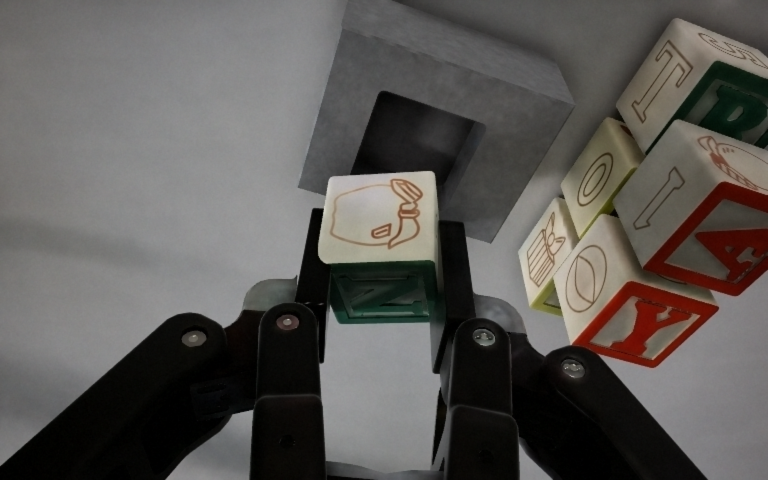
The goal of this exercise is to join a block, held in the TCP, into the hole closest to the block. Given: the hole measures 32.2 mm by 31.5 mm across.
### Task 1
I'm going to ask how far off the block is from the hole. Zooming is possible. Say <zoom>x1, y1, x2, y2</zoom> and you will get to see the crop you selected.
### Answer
<zoom>230, 20, 560, 350</zoom>
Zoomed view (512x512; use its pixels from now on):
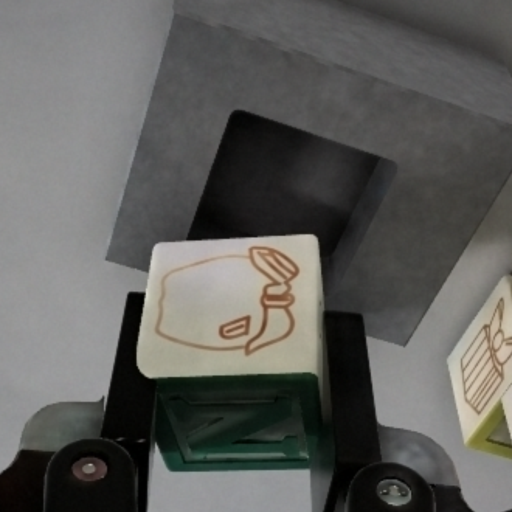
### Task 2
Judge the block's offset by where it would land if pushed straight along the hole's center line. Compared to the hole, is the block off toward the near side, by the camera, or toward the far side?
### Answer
Toward the far side, 13.4 mm.
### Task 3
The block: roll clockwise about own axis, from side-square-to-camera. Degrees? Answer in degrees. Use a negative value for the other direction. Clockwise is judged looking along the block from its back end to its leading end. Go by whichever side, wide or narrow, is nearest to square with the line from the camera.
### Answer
-9.8
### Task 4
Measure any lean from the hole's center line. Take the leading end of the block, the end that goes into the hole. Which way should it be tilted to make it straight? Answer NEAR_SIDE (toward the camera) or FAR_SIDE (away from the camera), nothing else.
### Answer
FAR_SIDE
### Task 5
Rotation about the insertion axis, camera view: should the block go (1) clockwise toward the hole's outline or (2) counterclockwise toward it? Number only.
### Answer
1
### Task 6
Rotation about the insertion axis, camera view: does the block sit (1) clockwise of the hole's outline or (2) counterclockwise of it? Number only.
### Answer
2
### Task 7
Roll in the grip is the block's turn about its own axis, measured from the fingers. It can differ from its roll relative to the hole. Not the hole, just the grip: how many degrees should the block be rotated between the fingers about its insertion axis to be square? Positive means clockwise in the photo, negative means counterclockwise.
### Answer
13.4°
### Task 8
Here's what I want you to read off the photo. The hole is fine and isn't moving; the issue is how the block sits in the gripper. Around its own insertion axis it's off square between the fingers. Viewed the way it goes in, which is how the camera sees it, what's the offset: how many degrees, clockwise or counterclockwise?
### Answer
13.4 degrees counterclockwise
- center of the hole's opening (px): [286, 210]
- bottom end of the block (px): [244, 290]
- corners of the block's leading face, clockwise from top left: [152, 240], [317, 230], [327, 335], [183, 341]
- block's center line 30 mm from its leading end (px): [236, 426]
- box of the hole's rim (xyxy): [181, 107, 402, 297]
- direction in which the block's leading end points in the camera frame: [0.05, -0.80, 0.60]
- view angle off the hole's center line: 32.0 deg
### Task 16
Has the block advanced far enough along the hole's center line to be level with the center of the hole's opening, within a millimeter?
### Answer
no
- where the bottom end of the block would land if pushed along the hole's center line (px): [246, 267]
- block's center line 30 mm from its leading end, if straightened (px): [237, 402]
